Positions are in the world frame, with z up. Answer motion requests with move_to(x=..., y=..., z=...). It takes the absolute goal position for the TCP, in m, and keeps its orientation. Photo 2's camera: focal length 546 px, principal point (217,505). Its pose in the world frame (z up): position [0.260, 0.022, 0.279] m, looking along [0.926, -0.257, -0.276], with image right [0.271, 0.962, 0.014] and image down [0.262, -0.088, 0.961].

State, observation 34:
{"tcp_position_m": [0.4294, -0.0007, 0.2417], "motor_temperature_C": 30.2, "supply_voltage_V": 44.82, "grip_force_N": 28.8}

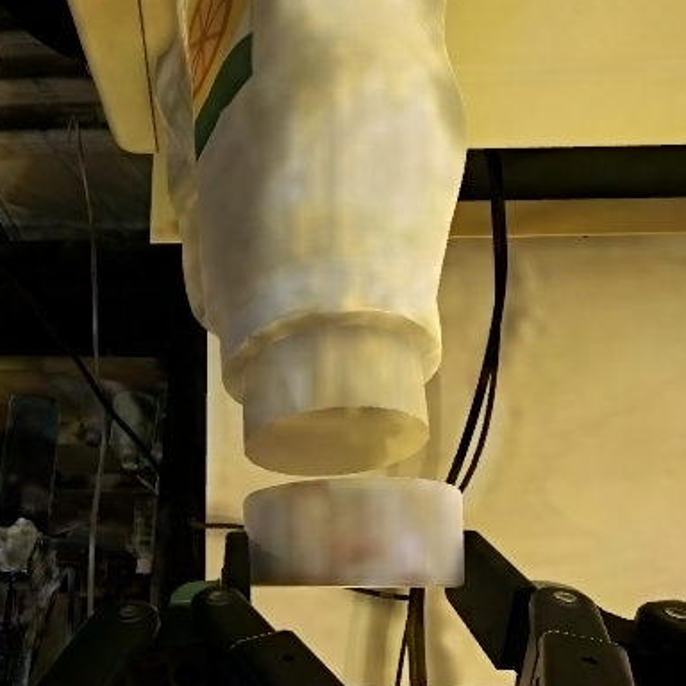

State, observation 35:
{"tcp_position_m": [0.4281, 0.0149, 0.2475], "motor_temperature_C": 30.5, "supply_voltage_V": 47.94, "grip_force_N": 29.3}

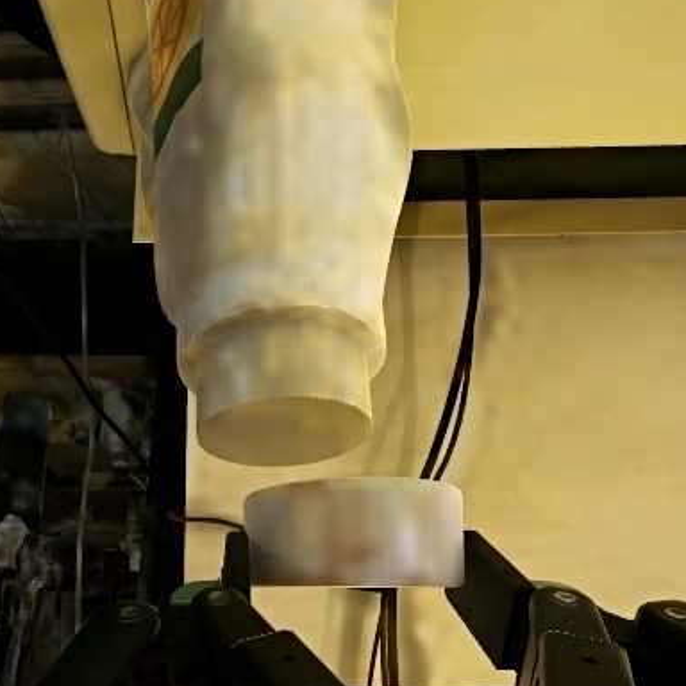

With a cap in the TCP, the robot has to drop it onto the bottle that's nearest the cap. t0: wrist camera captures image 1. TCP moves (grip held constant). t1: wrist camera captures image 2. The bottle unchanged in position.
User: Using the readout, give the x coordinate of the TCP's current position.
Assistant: 0.4281 m
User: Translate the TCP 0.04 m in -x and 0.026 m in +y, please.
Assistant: move_to(x=0.3881, y=0.0409, z=0.2475)
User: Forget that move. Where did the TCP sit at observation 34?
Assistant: [0.4294, -0.0007, 0.2417]
